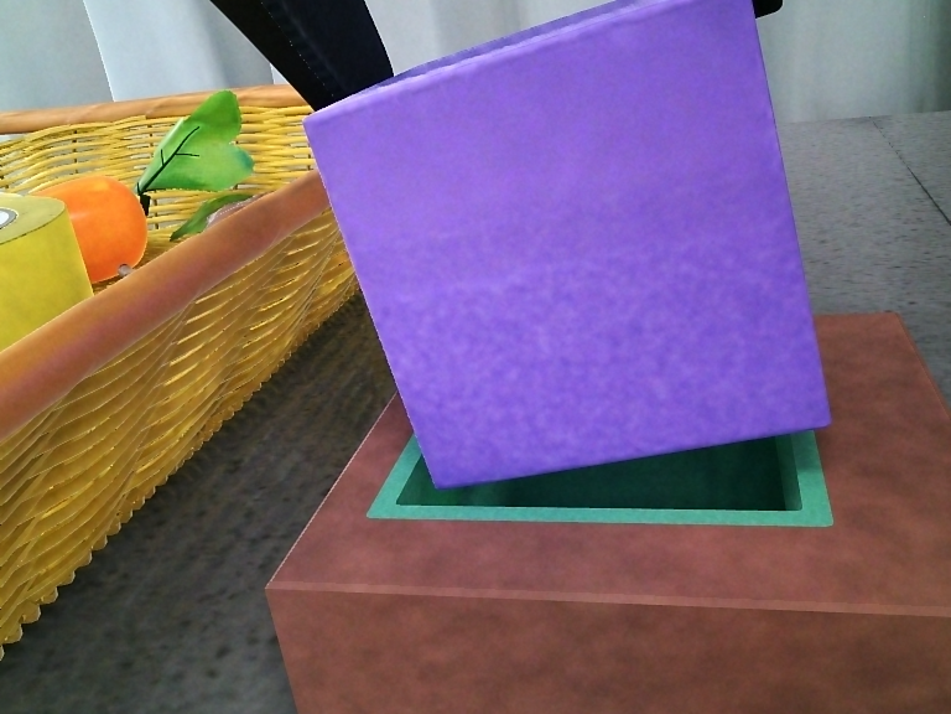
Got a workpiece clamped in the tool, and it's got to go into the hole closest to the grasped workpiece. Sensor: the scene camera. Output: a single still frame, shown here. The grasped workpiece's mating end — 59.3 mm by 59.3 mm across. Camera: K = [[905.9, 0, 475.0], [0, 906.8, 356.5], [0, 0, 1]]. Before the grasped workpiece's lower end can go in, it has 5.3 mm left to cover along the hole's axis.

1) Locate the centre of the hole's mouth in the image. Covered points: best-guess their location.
(606, 412)
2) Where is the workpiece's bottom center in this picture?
(632, 377)
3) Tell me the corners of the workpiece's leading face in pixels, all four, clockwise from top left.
(503, 345), (790, 283), (834, 429), (435, 494)
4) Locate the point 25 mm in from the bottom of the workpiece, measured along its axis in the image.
(595, 244)
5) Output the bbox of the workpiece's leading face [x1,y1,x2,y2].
[435, 283, 834, 494]
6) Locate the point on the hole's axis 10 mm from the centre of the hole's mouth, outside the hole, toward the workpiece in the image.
(602, 361)
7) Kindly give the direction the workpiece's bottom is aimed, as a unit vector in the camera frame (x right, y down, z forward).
[0.30, 0.89, 0.34]
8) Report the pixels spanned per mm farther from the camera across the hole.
2.6
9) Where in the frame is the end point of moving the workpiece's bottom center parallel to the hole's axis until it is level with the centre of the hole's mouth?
(634, 404)
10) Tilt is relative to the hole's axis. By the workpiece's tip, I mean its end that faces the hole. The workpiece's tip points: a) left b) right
b
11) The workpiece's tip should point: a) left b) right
a
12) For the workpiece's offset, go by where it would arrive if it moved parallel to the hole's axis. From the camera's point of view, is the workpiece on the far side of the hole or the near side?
The far side
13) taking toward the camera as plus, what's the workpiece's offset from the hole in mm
-2.4 mm
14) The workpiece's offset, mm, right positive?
5.0 mm
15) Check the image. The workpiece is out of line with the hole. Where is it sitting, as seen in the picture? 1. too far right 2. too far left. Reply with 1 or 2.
1
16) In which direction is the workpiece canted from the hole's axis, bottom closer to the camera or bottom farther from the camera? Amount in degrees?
1° closer
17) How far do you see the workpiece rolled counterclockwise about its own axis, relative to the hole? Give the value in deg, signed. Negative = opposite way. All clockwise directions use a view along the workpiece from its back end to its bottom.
1
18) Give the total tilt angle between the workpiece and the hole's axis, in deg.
10
